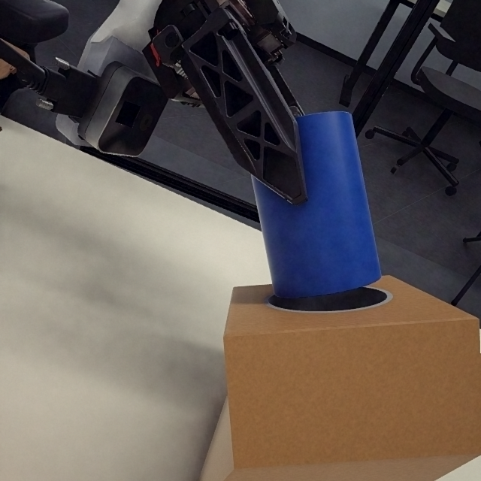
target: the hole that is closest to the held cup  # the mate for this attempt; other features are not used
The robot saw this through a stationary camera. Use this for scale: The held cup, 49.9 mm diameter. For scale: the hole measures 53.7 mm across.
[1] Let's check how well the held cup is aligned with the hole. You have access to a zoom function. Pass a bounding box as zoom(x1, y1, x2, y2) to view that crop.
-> zoom(140, 40, 430, 330)
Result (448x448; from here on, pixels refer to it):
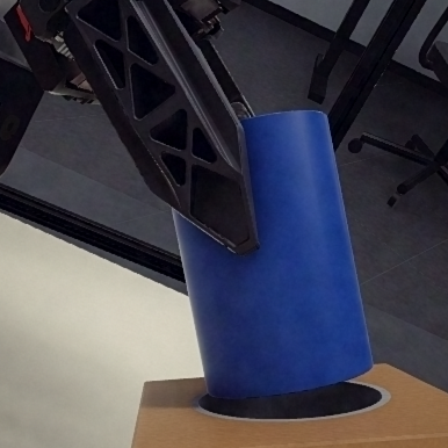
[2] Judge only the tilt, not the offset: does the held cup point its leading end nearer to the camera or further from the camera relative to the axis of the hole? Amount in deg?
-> 1° nearer
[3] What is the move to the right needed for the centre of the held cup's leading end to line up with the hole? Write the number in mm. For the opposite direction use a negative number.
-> -1
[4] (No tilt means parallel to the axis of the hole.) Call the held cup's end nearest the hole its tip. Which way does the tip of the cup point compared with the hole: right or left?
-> Right
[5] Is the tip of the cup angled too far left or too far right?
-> Too far right
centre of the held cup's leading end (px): (288, 378)
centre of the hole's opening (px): (287, 396)
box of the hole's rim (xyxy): [198, 379, 381, 419]
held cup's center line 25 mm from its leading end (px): (273, 297)
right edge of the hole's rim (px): (381, 393)
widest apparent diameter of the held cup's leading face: 168 px
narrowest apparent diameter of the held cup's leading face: 28 px
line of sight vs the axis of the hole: 78°
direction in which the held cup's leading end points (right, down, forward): [0.19, 0.98, 0.03]
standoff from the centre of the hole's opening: 5 mm
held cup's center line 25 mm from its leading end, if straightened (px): (283, 296)
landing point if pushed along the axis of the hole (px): (289, 394)
